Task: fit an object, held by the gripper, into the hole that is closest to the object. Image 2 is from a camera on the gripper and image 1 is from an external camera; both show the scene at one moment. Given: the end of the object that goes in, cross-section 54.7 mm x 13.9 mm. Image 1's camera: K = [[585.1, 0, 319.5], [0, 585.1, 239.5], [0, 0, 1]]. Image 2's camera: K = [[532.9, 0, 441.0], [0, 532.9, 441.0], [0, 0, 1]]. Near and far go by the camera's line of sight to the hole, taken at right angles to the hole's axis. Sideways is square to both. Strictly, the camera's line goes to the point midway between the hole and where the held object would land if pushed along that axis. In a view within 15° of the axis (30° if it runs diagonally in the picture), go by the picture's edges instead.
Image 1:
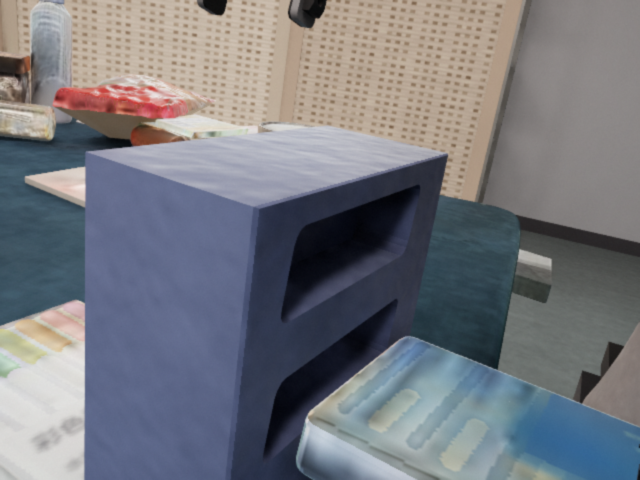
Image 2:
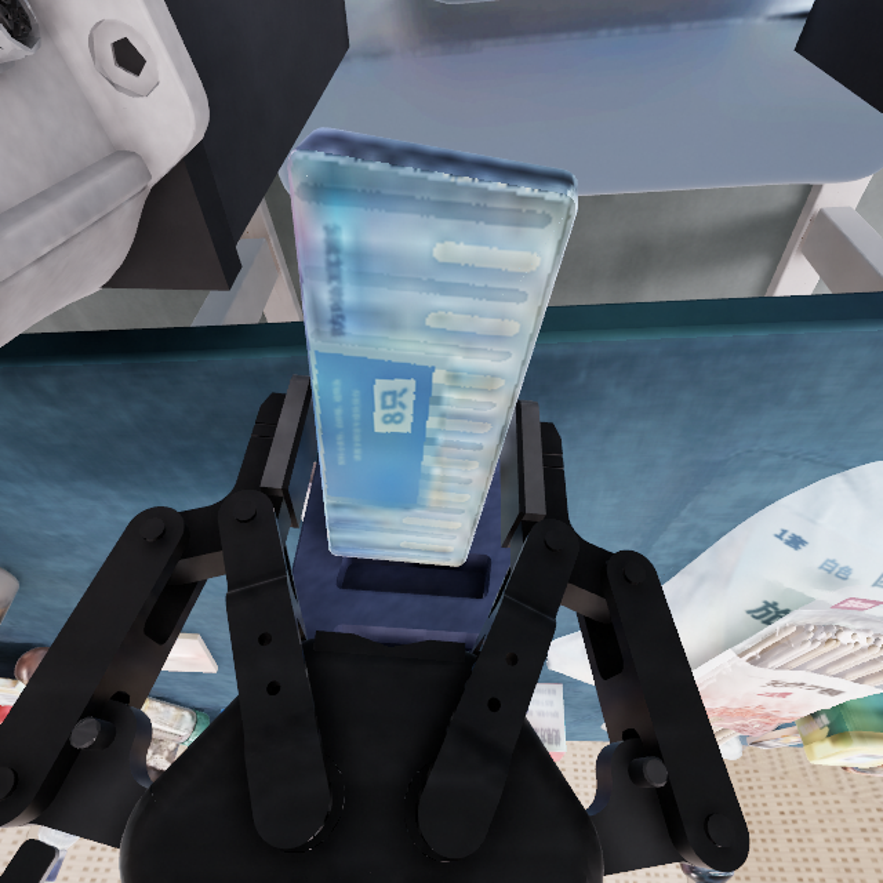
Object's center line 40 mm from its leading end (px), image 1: (508, 465)
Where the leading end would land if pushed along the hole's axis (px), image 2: (401, 549)
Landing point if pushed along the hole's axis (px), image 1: (348, 389)

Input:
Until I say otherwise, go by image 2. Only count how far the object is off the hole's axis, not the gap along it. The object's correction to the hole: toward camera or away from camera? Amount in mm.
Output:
Toward camera, 9 mm.

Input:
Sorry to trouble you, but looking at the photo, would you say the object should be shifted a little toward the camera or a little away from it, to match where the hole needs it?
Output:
toward
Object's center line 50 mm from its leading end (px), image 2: (410, 472)
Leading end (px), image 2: (401, 548)

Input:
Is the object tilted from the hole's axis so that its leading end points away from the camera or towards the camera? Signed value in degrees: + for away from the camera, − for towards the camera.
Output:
-0.2
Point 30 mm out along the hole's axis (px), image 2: (421, 531)

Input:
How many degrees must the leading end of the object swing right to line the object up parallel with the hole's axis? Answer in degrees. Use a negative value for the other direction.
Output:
0.7
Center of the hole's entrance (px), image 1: (340, 369)
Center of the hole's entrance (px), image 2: (416, 571)
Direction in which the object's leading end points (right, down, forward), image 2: [-0.11, 0.65, 0.75]
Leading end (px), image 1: (352, 391)

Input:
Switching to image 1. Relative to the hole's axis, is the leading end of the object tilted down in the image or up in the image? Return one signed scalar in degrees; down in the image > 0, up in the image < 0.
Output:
-0.5
